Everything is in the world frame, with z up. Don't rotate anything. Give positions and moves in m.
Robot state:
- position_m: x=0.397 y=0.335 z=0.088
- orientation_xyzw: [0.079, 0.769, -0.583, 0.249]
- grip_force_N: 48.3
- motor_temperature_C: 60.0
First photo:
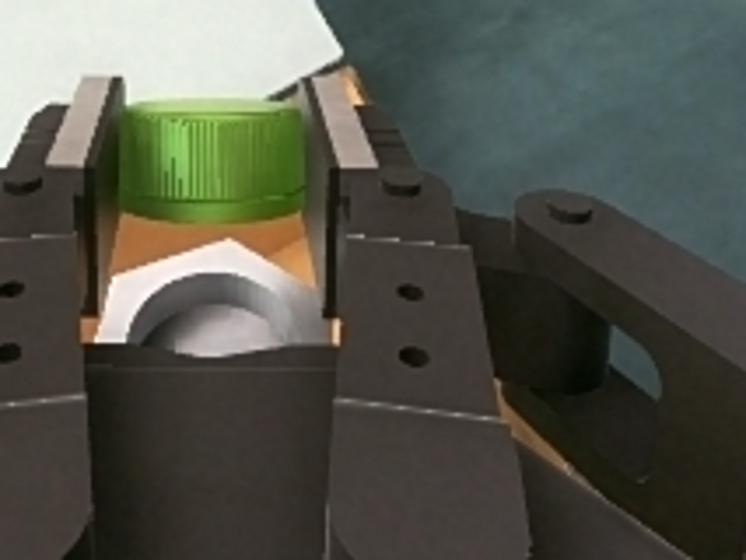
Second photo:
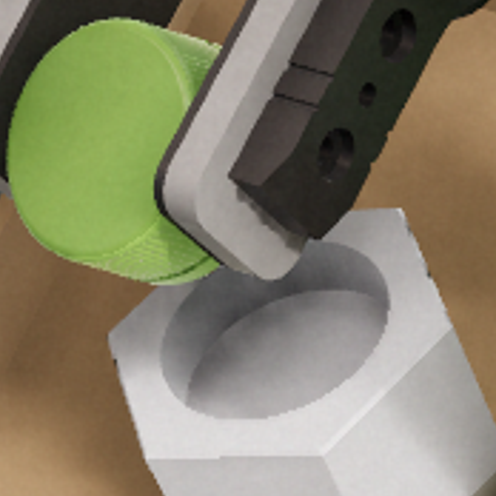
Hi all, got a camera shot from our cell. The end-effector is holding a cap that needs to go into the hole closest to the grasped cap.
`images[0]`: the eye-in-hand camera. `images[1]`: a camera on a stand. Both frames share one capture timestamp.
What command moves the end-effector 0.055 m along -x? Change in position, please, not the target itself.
x=-0.055 y=0.000 z=0.000
